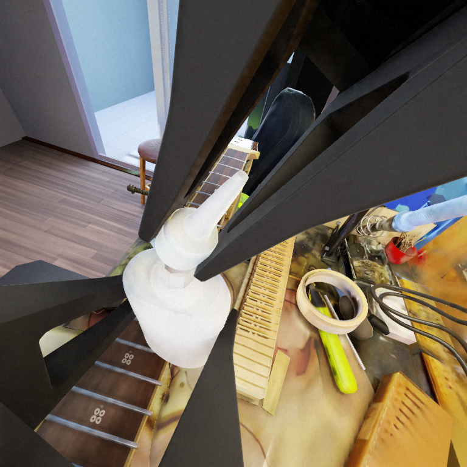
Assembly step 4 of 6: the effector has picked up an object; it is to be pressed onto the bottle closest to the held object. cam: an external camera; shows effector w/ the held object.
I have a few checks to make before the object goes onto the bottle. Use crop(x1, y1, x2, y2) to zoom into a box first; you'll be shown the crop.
crop(80, 90, 300, 310)
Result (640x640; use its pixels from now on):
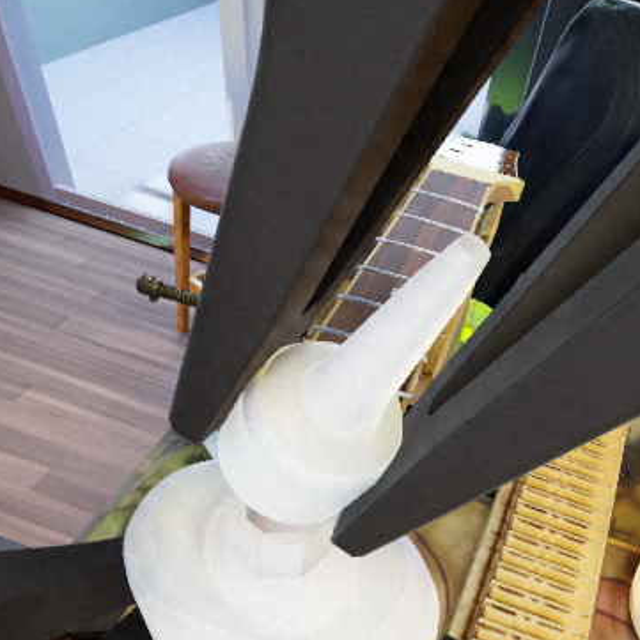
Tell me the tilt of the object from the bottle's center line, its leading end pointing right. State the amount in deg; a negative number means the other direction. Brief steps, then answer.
Leading end at (295, 452)
30 mm back along its center line: (434, 293)
If it were straight, that would be at (291, 197)
The difference has a component of 135.5 px right
At about 13.65 px/mm, that's 135.5 / 13.65 = 9.9 mm
Its top leans asin(9.9 / 30) = 19° that way, so its leading end points left
=> -19
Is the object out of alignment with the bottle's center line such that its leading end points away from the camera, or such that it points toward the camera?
Away
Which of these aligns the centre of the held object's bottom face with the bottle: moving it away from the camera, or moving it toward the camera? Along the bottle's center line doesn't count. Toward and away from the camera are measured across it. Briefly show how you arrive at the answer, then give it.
Leading end at (295, 452), bottle at (282, 499)
Gap along the axis ≈ 6.0 mm
Pushed straight on, it lands at (295, 484)
Its miss has a component of 14.7 px away from the camera
Scale that way ≈ 7.1 px/mm
Offset = 14.7 / 7.1 = 2.1 mm
=> Toward
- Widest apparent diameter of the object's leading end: 151 px
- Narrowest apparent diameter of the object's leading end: 131 px
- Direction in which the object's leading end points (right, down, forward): [-0.53, 0.43, 0.73]
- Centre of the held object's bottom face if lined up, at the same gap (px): (280, 467)
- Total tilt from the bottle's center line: 25°
